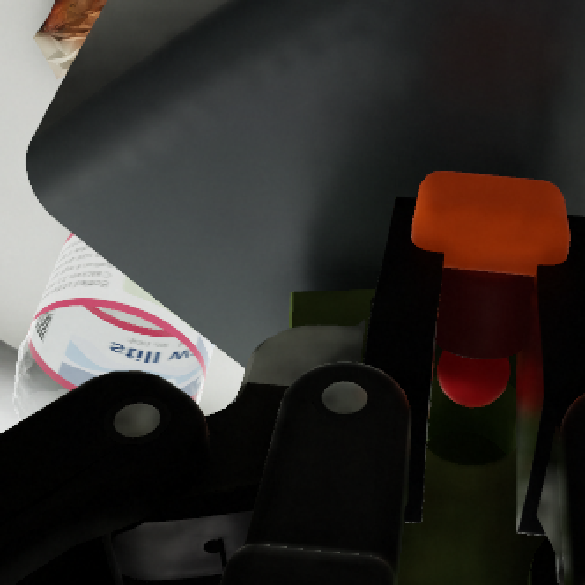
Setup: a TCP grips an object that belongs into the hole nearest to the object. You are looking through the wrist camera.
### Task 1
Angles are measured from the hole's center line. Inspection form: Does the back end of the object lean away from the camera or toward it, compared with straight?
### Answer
The back end leans 21.9° away from the camera.

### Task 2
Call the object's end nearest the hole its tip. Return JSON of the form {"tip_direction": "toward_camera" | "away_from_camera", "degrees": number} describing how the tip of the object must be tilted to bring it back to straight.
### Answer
{"tip_direction": "away_from_camera", "degrees": 21.9}

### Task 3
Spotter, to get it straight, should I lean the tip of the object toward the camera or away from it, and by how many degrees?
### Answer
Away from the camera, 21.9°

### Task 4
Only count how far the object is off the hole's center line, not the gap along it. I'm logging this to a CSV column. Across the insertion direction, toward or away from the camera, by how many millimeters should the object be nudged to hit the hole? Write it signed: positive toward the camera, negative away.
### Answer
-2.9

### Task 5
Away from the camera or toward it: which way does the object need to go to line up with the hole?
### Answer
away

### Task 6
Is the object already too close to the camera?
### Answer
Yes
